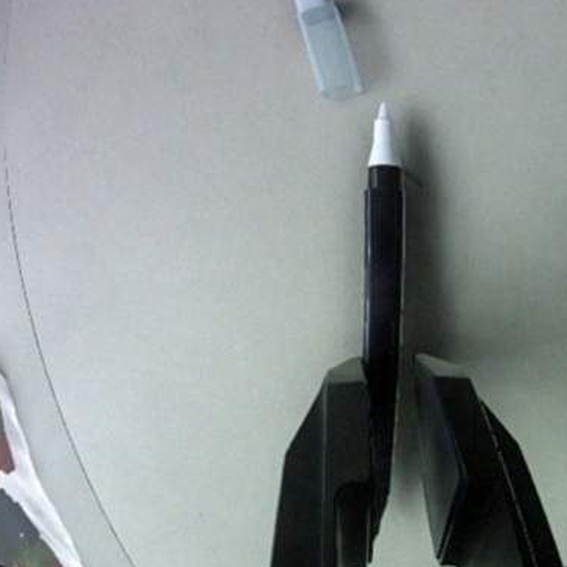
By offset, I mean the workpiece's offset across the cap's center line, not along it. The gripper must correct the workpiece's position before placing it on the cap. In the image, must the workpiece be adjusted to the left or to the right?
To the left
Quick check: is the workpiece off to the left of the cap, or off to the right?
It's off to the right.
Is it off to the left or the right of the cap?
right
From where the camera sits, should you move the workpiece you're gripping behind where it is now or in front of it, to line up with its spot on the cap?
Behind
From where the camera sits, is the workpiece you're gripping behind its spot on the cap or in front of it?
In front
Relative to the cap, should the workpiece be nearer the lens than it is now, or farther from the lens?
Farther
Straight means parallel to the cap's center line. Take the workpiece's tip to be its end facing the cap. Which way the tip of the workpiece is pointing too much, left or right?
It points too much to the right.
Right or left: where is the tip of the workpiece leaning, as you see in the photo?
right
